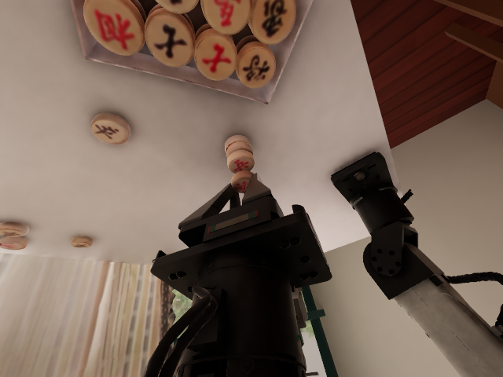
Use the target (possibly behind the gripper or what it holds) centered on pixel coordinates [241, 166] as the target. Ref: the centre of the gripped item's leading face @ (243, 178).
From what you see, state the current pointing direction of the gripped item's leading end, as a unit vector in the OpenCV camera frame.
[-0.12, -0.77, 0.63]
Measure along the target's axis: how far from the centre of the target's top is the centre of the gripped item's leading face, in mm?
2.3 mm
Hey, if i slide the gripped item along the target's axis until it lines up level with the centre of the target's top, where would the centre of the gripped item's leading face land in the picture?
(243, 177)
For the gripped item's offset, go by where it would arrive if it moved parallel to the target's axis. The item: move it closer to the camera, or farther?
Closer
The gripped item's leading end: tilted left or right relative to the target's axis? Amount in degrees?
right, 3.2 degrees
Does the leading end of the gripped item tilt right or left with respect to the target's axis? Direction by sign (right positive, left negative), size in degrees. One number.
3.2
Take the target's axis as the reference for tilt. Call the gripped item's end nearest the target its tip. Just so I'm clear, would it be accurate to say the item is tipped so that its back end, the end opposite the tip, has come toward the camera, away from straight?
Yes
